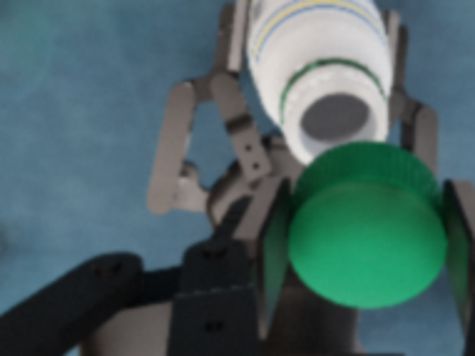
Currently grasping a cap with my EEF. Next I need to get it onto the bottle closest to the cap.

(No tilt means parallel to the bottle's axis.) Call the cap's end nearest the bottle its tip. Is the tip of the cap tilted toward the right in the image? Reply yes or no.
yes
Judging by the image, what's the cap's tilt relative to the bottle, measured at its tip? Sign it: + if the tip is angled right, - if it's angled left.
10°
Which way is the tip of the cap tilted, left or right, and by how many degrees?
Right, 10 degrees
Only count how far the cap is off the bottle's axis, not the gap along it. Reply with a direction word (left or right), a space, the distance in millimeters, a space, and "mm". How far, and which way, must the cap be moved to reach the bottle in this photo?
left 2.5 mm
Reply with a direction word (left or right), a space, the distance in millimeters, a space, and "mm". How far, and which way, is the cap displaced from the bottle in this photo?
right 2.5 mm
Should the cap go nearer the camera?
Yes
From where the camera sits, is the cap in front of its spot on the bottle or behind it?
behind
